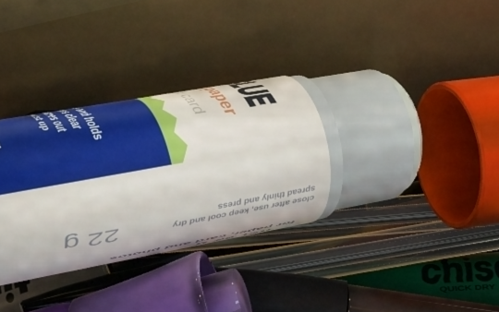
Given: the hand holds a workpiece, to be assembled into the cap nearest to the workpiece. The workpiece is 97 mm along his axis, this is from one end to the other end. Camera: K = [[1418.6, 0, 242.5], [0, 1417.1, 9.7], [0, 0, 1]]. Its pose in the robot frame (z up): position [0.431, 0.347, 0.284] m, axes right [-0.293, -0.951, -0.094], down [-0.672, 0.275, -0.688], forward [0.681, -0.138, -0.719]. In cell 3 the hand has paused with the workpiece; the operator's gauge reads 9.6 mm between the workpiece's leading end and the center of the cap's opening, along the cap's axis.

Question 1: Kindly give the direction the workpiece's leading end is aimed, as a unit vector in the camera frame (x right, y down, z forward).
[0.90, -0.10, 0.43]

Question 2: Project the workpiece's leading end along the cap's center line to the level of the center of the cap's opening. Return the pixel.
[439, 126]

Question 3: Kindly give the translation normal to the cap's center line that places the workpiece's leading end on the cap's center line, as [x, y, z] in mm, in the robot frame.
[-5.1, 0.7, -2.3]

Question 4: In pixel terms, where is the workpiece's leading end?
[392, 131]

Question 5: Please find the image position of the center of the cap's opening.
[446, 155]

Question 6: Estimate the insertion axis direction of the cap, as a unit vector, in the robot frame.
[0.00, -0.96, -0.28]

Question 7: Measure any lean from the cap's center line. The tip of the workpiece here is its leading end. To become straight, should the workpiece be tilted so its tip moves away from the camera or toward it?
It should be tilted so its tip moves toward the camera.

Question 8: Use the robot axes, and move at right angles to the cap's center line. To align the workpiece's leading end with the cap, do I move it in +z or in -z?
-z

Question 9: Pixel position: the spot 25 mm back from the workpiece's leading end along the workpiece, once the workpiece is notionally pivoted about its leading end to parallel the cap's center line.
[263, 146]

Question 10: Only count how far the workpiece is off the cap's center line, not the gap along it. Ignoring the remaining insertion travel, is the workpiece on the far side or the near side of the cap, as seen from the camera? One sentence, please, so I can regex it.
It is on the far side.

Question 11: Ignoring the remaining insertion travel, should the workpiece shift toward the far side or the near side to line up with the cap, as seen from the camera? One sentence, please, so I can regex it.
It should shift toward the near side.

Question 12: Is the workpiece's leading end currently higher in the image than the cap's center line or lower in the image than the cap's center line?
higher

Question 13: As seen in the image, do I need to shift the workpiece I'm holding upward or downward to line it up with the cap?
downward

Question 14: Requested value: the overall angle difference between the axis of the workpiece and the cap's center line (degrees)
7
